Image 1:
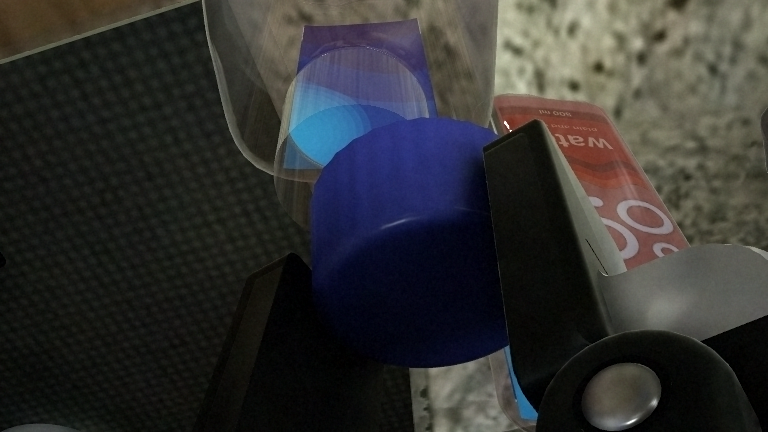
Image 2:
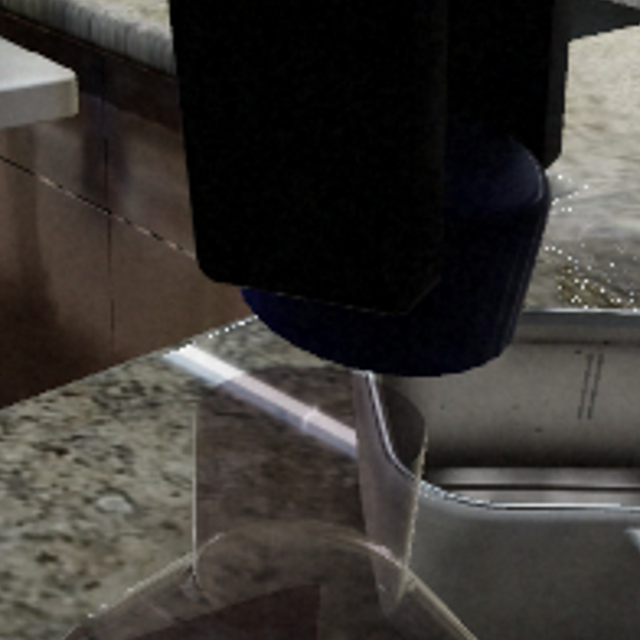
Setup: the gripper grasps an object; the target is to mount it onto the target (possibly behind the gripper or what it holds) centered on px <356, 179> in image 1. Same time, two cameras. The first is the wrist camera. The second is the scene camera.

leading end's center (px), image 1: (422, 208)
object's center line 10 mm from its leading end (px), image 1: (430, 261)
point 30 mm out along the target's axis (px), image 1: (357, 314)
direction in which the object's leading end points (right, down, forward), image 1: [-0.06, -0.69, 0.72]
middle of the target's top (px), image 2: (312, 422)
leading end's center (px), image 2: (379, 293)
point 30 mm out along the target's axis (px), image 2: (331, 155)
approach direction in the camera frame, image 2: [-0.09, 0.81, 0.59]
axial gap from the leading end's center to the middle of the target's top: 13 mm
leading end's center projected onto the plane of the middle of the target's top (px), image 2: (368, 393)
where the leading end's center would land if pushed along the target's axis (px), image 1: (415, 161)
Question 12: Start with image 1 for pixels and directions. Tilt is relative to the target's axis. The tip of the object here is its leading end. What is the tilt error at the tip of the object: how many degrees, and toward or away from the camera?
8° toward the camera
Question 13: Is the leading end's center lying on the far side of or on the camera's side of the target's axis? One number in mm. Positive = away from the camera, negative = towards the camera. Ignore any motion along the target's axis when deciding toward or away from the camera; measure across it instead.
-3
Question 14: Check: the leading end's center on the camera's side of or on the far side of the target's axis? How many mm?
3 mm to the camera's side
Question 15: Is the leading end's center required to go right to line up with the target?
no
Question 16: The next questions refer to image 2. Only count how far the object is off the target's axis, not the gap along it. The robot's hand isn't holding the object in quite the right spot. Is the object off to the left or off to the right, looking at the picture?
It's off to the right.
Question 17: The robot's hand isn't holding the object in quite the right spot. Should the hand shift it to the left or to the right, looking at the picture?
It should shift it to the left.
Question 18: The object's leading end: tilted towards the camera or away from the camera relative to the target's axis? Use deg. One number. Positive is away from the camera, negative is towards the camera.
+5
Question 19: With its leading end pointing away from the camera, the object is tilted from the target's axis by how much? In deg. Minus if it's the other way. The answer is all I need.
+5
